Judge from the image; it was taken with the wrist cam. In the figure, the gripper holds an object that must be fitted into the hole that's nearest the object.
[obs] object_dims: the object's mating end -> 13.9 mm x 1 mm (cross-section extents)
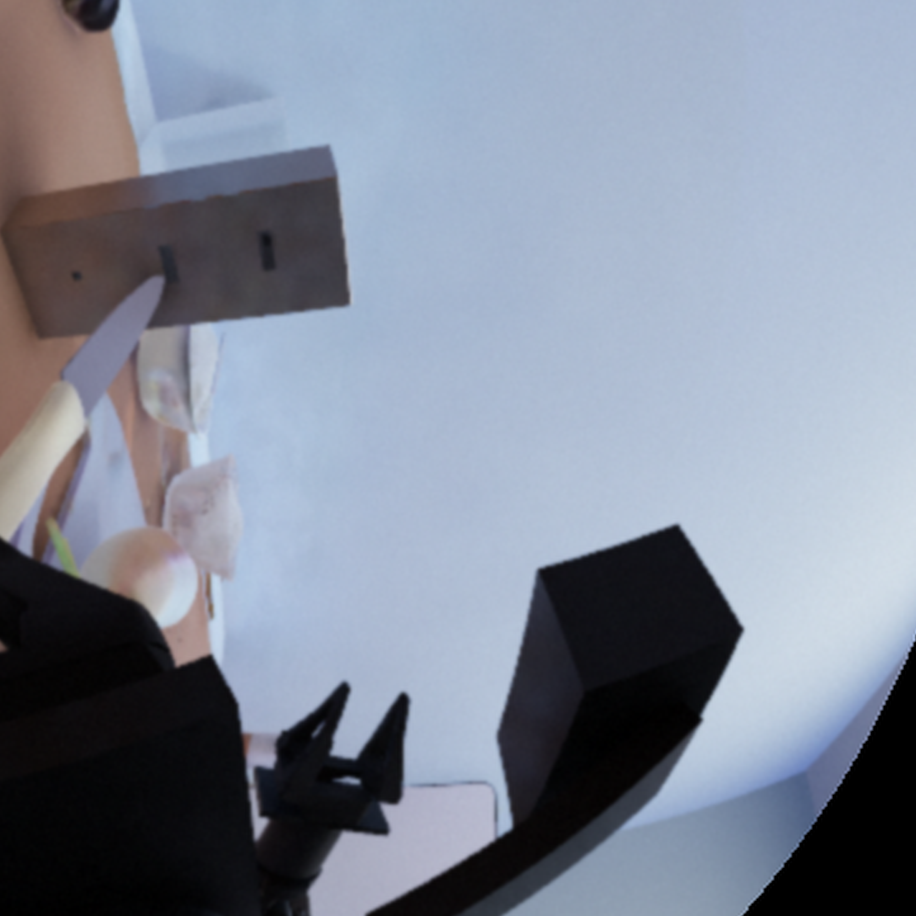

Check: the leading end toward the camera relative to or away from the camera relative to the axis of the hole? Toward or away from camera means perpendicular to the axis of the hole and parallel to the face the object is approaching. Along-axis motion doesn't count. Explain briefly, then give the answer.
Leading end at (163, 278), hole at (168, 264)
Gap along the axis ≈ 5.1 mm
Pushed straight in, it lands at (164, 271)
Its miss has a component of 8.2 px away from the camera
Scale that way ≈ 2.01 px/mm
Offset = 8.2 / 2.01 = 4.1 mm
=> away
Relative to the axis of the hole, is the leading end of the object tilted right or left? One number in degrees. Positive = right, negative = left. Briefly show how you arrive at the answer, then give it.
Leading end at (163, 278)
50 mm back along its center line: (124, 330)
If it were straight, that would be at (145, 351)
The difference has a component of 25.0 px left
At about 2.76 px/mm, that's 25.0 / 2.76 = 9.1 mm
Its rear end leans asin(9.1 / 50) = 10° that way, so its leading end points right
=> 10
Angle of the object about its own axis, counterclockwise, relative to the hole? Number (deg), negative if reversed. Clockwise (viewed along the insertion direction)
-3
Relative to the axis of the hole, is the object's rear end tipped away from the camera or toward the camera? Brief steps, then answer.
Leading end at (163, 278)
50 mm back along its center line: (124, 330)
If it were straight, that would be at (145, 351)
The difference has a component of 13.1 px toward the camera
At about 2.18 px/mm, that's 13.1 / 2.18 = 6.0 mm
Its rear end leans asin(6.0 / 50) = 7° that way, so its leading end points away from the camera
=> toward
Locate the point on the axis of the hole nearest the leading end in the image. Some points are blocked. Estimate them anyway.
(167, 270)
